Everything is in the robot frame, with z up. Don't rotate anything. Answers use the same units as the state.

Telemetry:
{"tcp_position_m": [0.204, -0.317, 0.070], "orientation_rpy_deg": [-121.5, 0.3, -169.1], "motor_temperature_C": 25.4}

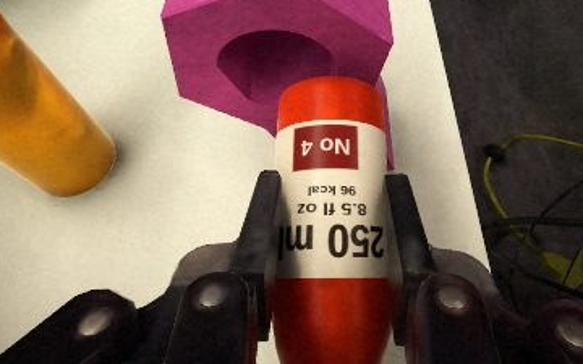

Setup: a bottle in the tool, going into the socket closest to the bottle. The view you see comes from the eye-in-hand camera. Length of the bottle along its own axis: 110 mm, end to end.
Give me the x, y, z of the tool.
[0.204, -0.317, 0.070]
